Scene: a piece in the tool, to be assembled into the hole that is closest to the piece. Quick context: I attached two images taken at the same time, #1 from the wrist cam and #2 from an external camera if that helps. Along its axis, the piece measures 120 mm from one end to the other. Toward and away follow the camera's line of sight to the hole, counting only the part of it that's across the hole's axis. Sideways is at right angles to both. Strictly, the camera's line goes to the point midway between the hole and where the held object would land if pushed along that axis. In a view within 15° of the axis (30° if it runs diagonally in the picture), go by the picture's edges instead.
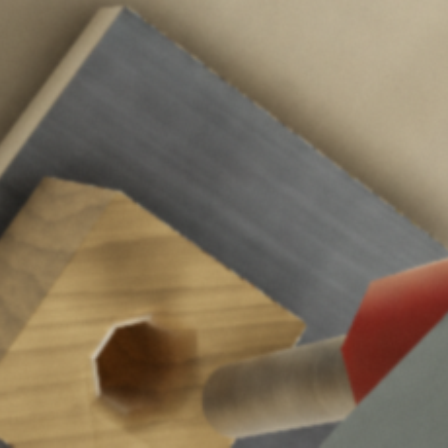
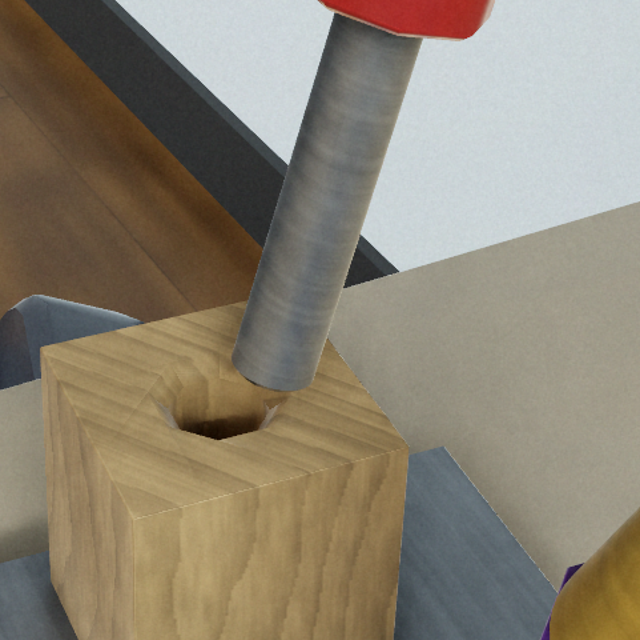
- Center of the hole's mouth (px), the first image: (144, 367)
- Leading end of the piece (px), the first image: (232, 400)
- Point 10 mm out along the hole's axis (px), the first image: (170, 380)
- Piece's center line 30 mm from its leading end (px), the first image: (367, 372)
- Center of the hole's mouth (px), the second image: (219, 394)
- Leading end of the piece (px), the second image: (270, 372)
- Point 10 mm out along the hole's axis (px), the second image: (220, 316)
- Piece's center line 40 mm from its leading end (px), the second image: (386, 2)
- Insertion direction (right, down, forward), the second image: [-0.03, 0.85, 0.53]
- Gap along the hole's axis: 8.3 mm
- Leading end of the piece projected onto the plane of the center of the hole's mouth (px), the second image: (268, 437)
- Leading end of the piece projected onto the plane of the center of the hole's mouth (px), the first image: (208, 389)
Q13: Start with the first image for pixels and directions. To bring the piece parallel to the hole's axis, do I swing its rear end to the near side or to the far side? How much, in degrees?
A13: Near side, 0.8°
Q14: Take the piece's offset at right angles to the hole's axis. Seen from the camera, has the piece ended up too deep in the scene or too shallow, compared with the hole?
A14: Too deep
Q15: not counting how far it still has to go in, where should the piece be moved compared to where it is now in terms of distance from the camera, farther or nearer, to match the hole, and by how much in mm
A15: nearer, 8.6 mm
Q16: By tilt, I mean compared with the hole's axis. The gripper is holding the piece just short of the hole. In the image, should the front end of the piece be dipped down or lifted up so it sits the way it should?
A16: up
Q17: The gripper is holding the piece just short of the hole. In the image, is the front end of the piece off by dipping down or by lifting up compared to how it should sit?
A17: down
